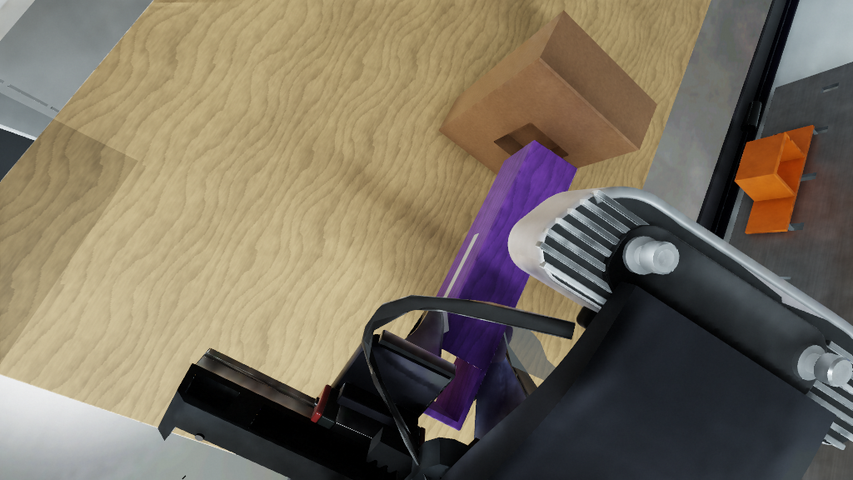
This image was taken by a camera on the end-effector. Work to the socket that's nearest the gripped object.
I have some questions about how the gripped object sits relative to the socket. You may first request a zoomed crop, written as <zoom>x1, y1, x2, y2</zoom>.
<zoom>420, 30, 710, 320</zoom>
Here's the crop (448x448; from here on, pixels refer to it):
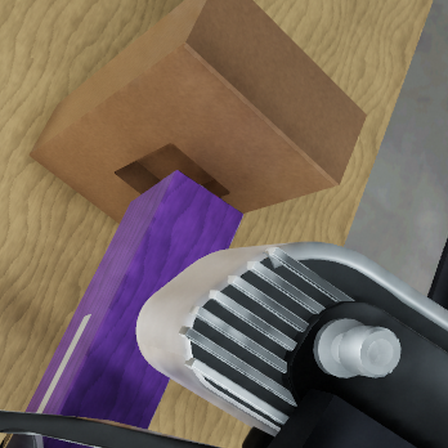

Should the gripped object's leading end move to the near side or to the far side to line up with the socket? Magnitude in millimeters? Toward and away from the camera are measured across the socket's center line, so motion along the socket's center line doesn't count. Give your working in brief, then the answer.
Leading end at [184, 206], socket at [169, 182]
Gap along the axis ≈ 11.6 mm
Pushed straight in, it lands at [196, 180]
Its miss has a component of 11.8 px to the near side
Scale that way ≈ 1.56 px/mm
Offset = 11.8 / 1.56 = 7.6 mm
Final answer: far side, 7.6 mm

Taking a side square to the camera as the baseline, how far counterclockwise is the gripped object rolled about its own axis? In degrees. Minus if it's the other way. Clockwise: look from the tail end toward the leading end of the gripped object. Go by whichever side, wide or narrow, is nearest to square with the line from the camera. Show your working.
Across its leading end, its midline runs from [152, 185] to [215, 227]
Square to the camera, that would run from [147, 191] to [221, 222]
So it's rolled about 20° clockwise
Final answer: -20

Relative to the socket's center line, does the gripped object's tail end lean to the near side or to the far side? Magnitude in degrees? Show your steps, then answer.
If it were straight, the gripped object would be seen about 59° from end-on
It's seen about 60° from end-on
Its tail end leans 60 - 59 = 1° to the far side, so its leading end points to the near side
Final answer: far side, 1°

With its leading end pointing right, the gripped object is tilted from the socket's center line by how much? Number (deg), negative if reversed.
0

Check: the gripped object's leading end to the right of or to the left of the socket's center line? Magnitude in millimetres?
right, 8.7 mm

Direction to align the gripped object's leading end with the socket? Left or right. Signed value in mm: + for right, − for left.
-8.7

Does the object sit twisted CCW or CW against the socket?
It sits twisted 9° CCW.

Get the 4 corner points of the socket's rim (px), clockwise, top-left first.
[112, 172], [171, 142], [231, 193], [167, 215]

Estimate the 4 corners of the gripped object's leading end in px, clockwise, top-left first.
[130, 201], [177, 167], [245, 213], [190, 239]

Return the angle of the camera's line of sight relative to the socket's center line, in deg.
58°
